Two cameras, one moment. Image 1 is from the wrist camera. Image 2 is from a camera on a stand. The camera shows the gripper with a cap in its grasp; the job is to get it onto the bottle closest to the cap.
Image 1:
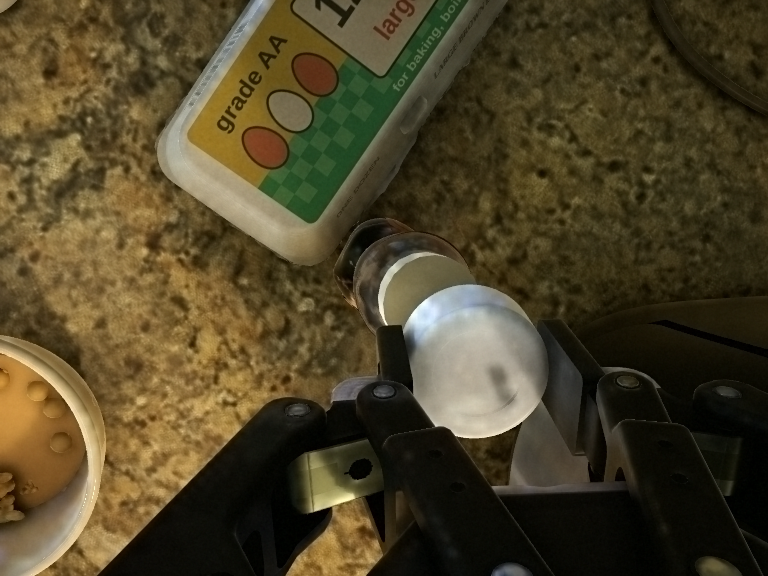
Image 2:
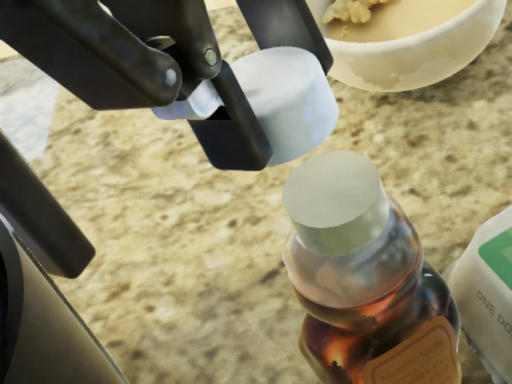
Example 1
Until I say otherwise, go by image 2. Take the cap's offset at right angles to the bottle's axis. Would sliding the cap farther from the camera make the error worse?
Yes

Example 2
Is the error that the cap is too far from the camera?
Yes

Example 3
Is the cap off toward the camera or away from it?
away

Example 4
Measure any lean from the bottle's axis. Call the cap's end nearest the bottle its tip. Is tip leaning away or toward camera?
toward

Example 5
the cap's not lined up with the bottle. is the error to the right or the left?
to the left

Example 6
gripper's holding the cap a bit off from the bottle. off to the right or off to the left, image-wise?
to the left

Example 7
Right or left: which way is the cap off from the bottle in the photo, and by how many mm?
Left, 9.2 mm
